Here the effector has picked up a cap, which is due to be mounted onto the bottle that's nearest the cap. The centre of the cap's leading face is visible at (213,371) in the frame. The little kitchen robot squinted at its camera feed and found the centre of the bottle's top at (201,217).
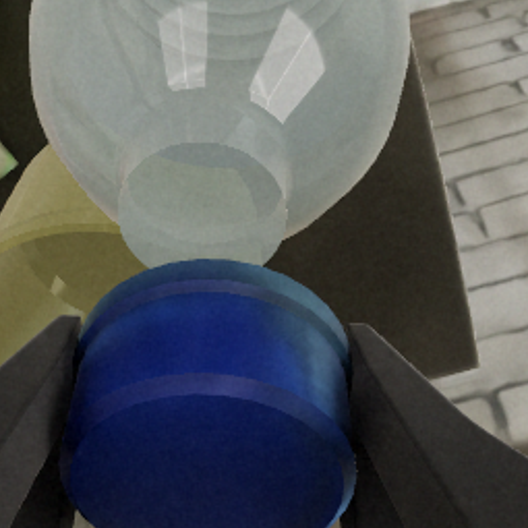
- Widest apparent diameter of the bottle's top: 171 px
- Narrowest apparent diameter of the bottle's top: 142 px
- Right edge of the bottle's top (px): (287,224)
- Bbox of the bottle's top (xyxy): [116, 142, 286, 284]
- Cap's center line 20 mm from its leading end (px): (206,491)
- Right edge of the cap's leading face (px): (350,380)
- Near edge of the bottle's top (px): (207,141)
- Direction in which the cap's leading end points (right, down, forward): [0.02, -0.50, 0.87]
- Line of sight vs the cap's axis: 42 degrees
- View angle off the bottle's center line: 33 degrees
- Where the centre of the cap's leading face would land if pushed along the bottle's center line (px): (220,241)
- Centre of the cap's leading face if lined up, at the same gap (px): (189,345)
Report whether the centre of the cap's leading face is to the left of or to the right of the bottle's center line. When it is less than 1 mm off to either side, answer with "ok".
Right
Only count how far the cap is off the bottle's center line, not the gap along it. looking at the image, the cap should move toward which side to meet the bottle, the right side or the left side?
the left side
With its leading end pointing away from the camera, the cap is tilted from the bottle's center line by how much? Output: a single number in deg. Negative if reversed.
0
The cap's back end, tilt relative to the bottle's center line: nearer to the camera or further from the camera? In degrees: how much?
0 degrees
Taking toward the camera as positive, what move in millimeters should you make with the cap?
4.2 mm
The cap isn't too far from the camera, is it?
Yes, it is.
